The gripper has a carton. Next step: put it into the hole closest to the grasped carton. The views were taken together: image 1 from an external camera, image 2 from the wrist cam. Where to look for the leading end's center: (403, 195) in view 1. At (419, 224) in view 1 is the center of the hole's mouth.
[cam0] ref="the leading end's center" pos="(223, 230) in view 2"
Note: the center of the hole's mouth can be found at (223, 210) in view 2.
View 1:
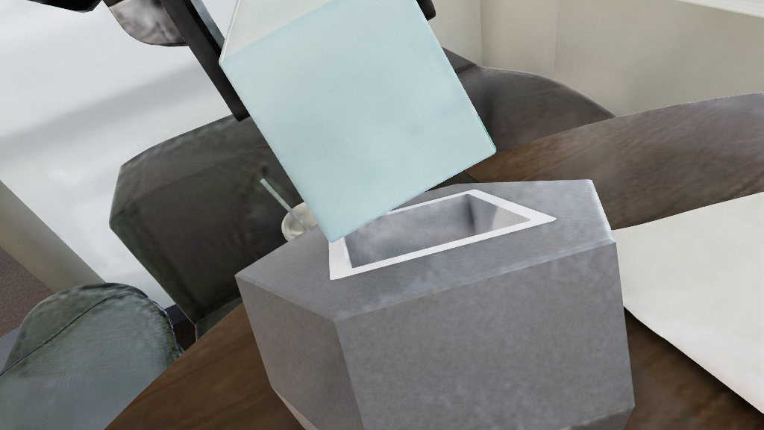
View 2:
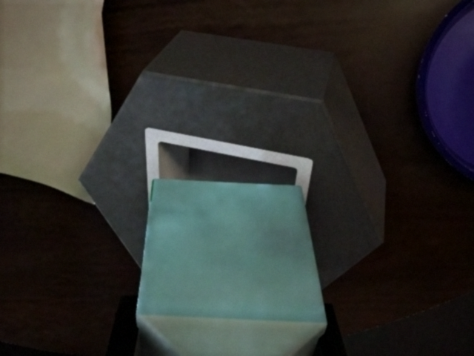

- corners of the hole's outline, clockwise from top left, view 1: (339, 227), (467, 193), (533, 219), (348, 270)
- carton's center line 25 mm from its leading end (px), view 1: (364, 126)
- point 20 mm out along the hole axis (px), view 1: (406, 163)
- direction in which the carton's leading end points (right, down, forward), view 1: [0.50, 0.86, 0.11]
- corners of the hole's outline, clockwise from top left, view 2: (157, 141), (297, 167), (281, 272), (161, 246)
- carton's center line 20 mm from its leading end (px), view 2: (224, 274)
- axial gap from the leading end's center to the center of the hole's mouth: 10 mm
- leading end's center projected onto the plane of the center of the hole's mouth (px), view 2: (230, 212)
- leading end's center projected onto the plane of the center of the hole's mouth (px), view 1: (410, 226)

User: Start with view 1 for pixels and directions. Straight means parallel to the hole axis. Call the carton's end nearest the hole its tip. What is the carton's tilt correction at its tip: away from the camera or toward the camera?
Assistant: The tip needs 4.5° away from the camera.

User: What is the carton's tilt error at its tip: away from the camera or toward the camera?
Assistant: The tip is off by 4.5° toward the camera.

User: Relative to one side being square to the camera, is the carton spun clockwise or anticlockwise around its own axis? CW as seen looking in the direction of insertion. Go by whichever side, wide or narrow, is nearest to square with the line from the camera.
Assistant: anticlockwise

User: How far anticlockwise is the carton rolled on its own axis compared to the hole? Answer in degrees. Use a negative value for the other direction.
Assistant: -1.3

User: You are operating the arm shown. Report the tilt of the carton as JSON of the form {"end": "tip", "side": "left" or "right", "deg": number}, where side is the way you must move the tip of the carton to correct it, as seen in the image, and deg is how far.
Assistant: {"end": "tip", "side": "left", "deg": 16.7}

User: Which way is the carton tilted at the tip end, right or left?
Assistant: Right

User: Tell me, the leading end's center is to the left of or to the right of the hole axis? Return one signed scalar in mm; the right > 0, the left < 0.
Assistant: -3

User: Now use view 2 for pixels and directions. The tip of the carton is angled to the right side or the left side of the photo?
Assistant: It is angled to the left side.

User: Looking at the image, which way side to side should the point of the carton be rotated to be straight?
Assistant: Right
